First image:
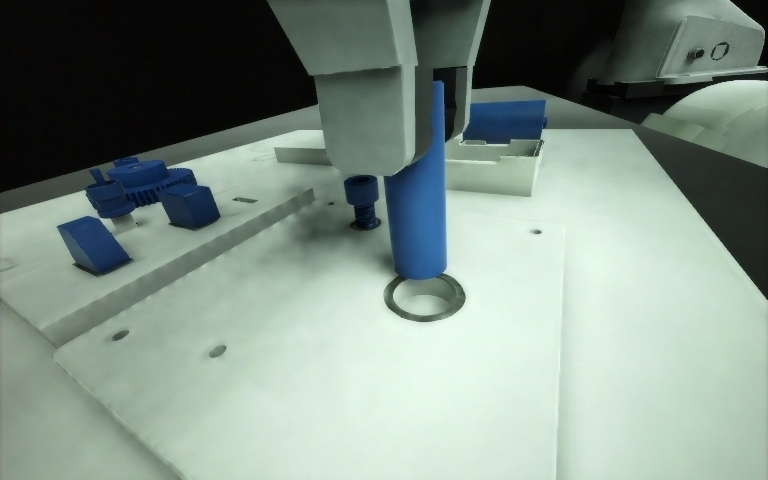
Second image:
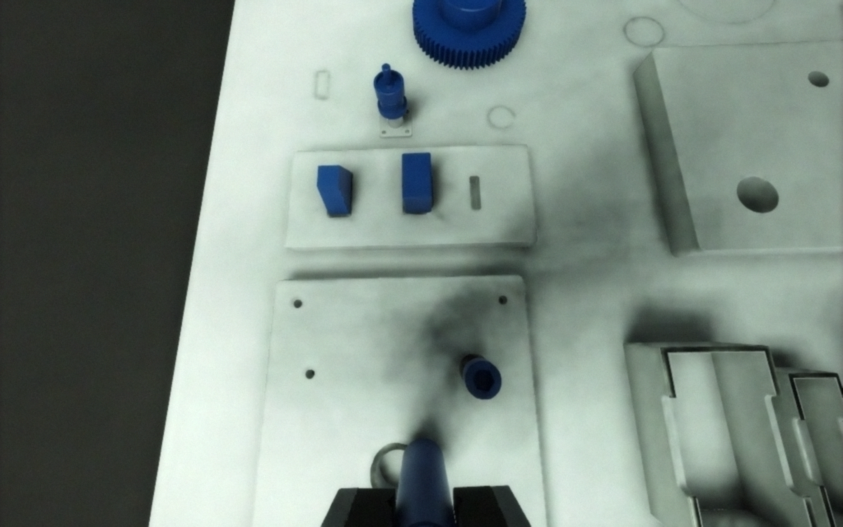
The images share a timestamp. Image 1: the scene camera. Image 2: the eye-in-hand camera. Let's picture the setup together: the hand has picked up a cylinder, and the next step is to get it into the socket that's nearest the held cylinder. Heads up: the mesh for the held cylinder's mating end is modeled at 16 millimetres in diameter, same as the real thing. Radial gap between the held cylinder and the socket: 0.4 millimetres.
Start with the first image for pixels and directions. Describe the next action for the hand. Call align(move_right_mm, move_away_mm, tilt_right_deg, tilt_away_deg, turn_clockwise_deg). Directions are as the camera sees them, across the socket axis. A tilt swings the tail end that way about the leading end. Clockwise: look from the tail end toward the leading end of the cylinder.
align(0.9, -11.1, 1, -2, 0)
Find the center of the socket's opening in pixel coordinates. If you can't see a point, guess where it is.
(424, 292)
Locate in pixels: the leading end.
(420, 266)
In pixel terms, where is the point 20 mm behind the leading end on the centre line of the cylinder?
(416, 203)
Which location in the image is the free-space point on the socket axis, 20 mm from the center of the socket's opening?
(422, 227)
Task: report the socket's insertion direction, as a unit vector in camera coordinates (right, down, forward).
[0.09, 0.87, 0.49]
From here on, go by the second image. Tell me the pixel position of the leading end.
(423, 460)
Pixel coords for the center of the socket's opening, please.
(397, 474)
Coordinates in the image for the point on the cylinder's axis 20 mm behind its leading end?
(423, 490)
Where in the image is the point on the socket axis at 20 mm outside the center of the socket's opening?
(390, 510)
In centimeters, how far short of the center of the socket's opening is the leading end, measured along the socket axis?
0.12 cm
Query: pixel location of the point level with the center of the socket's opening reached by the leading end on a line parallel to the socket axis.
(423, 459)
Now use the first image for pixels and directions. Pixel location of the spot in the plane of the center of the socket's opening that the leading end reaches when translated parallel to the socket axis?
(420, 269)
